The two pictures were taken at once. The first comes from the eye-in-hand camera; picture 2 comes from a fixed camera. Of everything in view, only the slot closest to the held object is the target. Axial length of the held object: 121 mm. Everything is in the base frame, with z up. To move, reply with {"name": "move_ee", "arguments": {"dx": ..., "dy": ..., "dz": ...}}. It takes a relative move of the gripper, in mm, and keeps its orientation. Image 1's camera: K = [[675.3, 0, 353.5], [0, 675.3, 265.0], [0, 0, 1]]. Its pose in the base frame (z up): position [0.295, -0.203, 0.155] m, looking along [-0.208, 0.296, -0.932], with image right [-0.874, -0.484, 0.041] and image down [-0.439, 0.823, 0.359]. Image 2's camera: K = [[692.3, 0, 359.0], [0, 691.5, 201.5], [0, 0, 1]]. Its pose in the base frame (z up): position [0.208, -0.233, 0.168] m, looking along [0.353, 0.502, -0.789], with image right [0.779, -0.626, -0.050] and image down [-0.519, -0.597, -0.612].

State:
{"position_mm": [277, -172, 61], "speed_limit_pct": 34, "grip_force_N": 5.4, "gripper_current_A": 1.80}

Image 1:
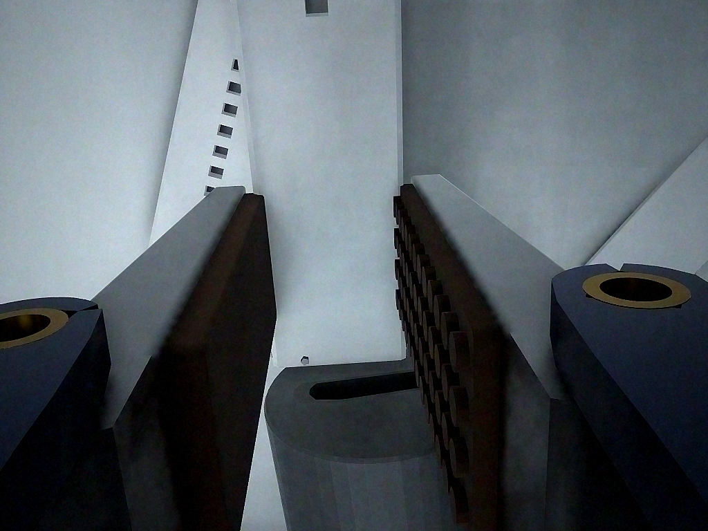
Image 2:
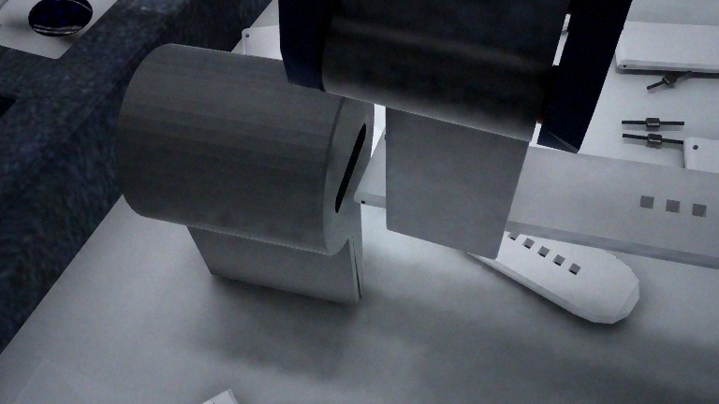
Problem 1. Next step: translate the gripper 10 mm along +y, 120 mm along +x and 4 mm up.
{"name": "move_ee", "arguments": {"dx": 120, "dy": 10, "dz": 4}}

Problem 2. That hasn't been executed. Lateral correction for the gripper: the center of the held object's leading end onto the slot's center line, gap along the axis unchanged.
{"name": "move_ee", "arguments": {"dx": -5, "dy": -4, "dz": 5}}
